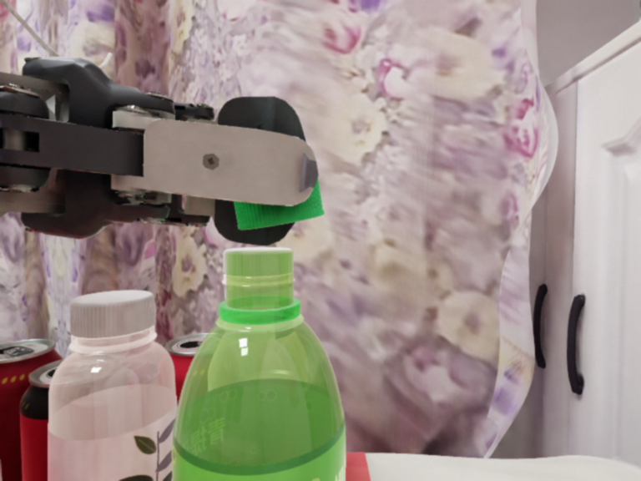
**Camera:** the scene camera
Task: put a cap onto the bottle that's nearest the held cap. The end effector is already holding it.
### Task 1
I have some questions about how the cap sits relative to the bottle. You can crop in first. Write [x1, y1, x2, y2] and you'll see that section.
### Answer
[190, 130, 420, 360]
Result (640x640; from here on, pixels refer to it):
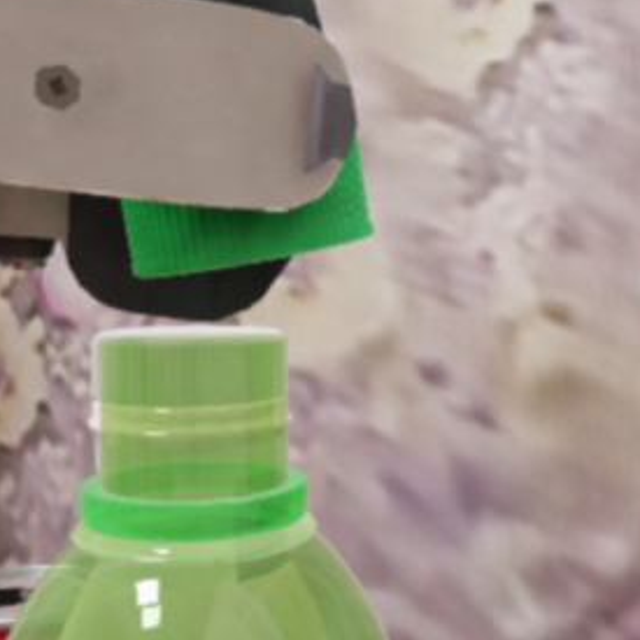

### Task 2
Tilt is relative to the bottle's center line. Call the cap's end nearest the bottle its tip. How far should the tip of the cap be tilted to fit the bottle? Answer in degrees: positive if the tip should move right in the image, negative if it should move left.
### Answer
-10.0°

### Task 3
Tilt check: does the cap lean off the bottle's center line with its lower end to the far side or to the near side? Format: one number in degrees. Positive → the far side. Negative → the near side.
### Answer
+3.0

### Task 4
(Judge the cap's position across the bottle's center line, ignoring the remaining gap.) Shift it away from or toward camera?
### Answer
Away
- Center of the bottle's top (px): (195, 479)
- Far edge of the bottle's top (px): (198, 458)
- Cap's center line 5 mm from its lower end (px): (249, 217)
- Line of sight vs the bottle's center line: 78.4°
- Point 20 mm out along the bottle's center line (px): (194, 333)
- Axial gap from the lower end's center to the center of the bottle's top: 30 mm
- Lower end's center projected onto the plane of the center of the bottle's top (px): (257, 487)
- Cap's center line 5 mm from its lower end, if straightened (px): (255, 217)
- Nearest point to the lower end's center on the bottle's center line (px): (193, 256)
